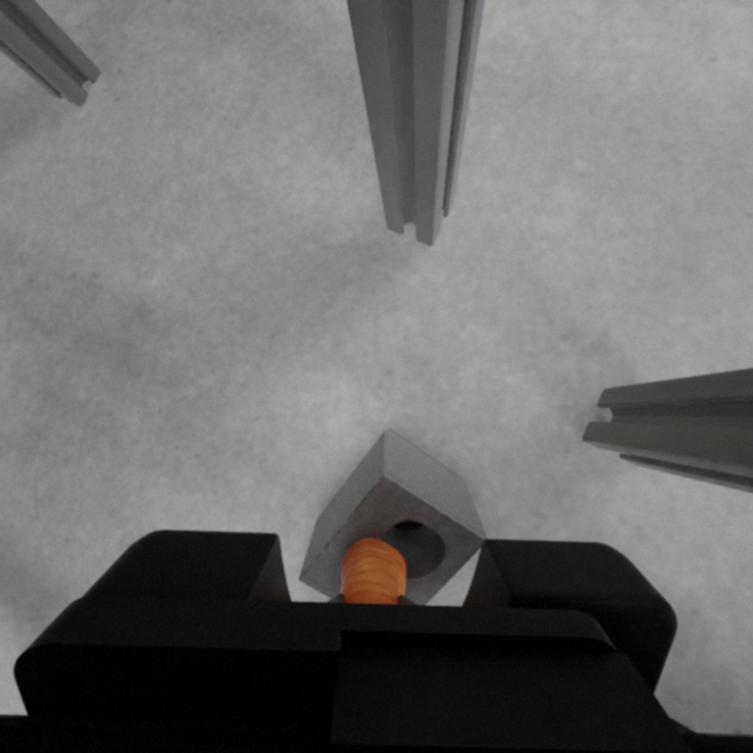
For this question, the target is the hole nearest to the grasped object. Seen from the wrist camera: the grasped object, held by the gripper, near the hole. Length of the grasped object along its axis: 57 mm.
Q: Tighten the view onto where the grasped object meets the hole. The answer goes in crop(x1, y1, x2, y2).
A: crop(220, 430, 490, 700)
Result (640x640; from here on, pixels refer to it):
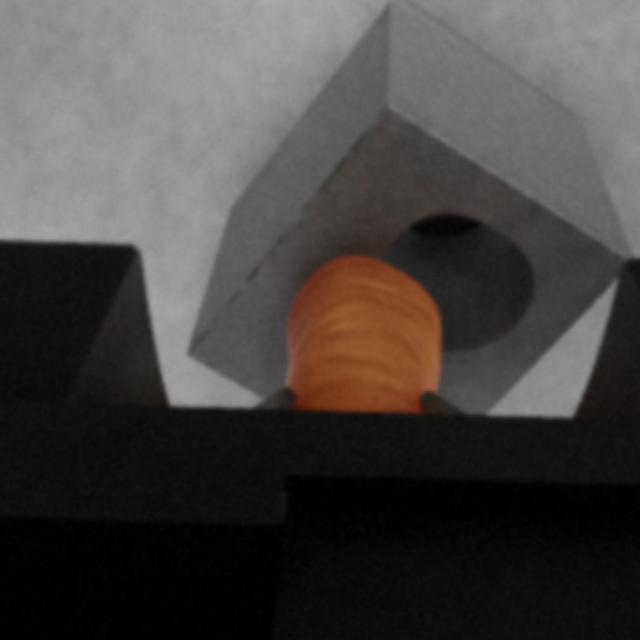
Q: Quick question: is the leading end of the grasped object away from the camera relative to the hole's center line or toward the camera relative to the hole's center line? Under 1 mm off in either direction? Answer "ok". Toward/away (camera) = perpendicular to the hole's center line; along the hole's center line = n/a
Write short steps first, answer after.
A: Leading end at (361, 321), hole at (450, 285)
Gap along the axis ≈ 0.9 mm
Pushed straight in, it lands at (361, 317)
Its miss has a component of 33.5 px away from the camera
Scale that way ≈ 4.05 px/mm
Offset = 33.5 / 4.05 = 8.3 mm
Answer: Away
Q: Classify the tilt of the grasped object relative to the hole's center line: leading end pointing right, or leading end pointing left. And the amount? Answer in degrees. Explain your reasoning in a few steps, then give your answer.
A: Leading end at (361, 321)
20 mm back along its center line: (357, 403)
If it were straight, that would be at (356, 411)
The difference has a component of 1.5 px right
At about 5.56 px/mm, that's 1.5 / 5.56 = 0.3 mm
Its tail end leans asin(0.3 / 20) = 1° that way, so its leading end points left
Answer: Left, 1 degree
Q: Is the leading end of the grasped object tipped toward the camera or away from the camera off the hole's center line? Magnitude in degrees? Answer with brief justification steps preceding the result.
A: Leading end at (361, 321)
20 mm back along its center line: (357, 403)
If it were straight, that would be at (356, 411)
The difference has a component of 7.9 px toward the camera
At about 4.39 px/mm, that's 7.9 / 4.39 = 1.8 mm
Its tail end leans asin(1.8 / 20) = 5° that way, so its leading end points away from the camera
Answer: Away, 5 degrees
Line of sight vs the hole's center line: 43 degrees
